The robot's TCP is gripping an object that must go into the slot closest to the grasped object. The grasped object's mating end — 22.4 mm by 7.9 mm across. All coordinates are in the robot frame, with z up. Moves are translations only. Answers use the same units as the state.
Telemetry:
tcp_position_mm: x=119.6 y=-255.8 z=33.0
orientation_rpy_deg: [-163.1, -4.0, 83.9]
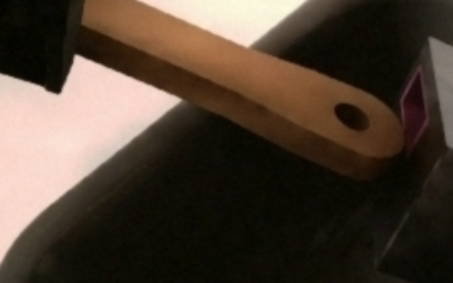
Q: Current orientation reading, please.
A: [-163.1, -4.0, 83.9]

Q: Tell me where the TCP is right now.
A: x=119.6 y=-255.8 z=33.0
